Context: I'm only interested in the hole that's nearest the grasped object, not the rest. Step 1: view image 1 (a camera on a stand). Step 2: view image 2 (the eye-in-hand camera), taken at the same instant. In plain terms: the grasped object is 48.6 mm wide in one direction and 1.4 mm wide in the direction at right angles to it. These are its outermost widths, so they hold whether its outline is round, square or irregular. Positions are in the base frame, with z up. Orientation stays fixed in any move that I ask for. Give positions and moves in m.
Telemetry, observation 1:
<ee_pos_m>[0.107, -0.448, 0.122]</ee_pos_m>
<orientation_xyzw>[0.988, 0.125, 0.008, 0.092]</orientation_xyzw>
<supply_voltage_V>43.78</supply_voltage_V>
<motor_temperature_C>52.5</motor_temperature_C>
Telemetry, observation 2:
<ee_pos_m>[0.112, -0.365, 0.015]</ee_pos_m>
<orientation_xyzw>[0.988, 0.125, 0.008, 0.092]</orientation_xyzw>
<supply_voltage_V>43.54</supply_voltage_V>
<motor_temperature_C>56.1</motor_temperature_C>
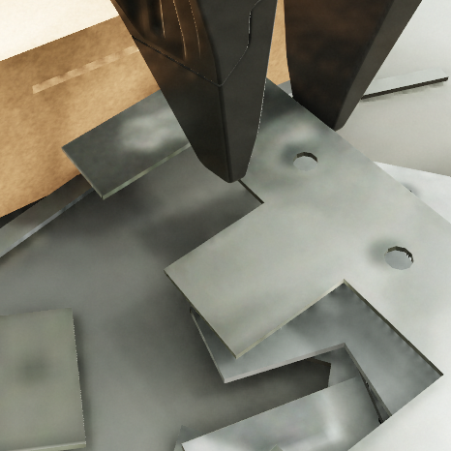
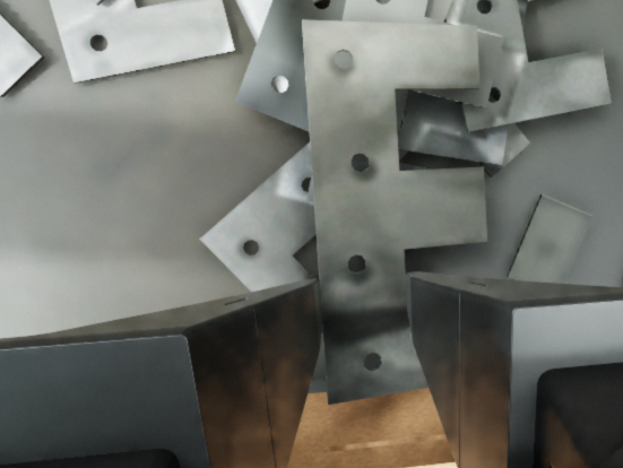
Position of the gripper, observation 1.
[0.107, -0.448, 0.122]
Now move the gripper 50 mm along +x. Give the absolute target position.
[0.162, -0.365, 0.015]
